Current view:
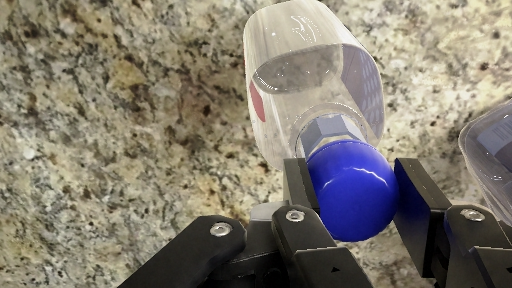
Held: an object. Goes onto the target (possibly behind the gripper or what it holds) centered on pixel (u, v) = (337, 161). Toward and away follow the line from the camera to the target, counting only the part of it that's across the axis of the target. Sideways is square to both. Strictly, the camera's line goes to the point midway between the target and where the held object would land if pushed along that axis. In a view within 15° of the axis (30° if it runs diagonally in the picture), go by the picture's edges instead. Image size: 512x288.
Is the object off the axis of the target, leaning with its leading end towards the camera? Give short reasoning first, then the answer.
If it were straight, the object would be seen about 32° from end-on
It's seen about 29° from end-on
Its rear end leans 32 - 29 = 3° towards the camera, so its leading end points away from the camera
Answer: no
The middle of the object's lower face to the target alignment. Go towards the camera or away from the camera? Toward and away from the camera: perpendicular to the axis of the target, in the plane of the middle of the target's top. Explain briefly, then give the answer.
Leading end at [343, 178], target at [337, 161]
Gap along the axis ≈ 21.8 mm
Pushed straight on, it lands at [332, 150]
Its miss has a component of 11.8 px towards the camera
Scale that way ≈ 2.25 px/mm
Offset = 11.8 / 2.25 = 5.2 mm
Answer: away
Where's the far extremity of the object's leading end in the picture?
[357, 213]
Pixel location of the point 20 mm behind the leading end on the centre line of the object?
[354, 207]
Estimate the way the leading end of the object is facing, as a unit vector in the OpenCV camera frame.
[-0.02, -0.40, 0.92]
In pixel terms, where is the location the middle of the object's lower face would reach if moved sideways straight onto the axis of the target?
[348, 189]
